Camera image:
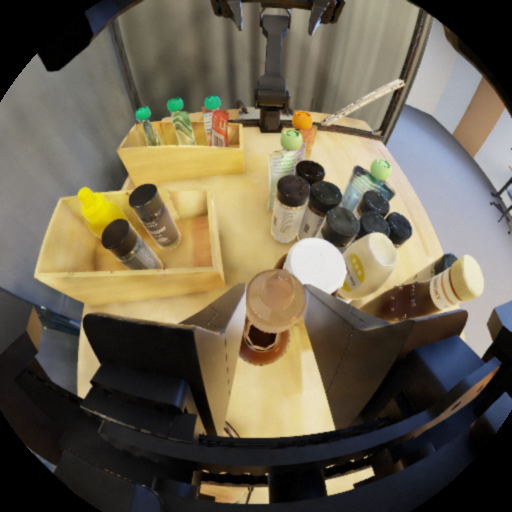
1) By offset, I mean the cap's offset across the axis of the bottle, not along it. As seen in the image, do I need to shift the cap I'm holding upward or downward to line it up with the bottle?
downward

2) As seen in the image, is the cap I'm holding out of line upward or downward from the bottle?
upward

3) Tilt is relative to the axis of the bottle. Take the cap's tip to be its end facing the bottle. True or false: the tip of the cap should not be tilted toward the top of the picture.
False

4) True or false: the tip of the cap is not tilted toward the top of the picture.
True

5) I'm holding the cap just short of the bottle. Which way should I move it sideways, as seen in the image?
Left.

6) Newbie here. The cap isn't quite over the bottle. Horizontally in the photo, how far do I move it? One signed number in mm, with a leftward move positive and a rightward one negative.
+3.8 mm

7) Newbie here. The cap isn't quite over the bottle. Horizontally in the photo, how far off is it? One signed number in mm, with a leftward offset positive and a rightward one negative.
-3.8 mm
